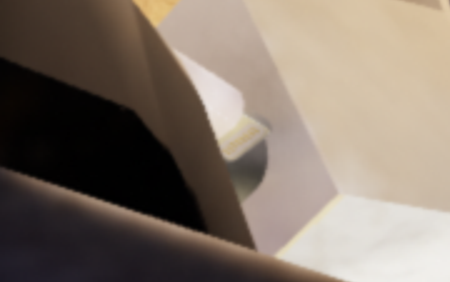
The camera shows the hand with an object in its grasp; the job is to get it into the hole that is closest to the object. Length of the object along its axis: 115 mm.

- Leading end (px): x=252, y=143
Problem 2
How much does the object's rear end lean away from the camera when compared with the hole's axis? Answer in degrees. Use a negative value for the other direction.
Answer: -3
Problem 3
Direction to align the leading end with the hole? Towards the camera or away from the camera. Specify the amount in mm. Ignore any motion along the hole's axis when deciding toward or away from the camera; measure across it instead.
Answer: Away, 4 mm
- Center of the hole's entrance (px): x=226, y=165
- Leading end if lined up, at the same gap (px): x=222, y=164
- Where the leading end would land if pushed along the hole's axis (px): x=256, y=144
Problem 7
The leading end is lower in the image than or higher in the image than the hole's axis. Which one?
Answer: Higher
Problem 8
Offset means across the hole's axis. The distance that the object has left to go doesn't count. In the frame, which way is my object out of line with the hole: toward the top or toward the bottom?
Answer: top
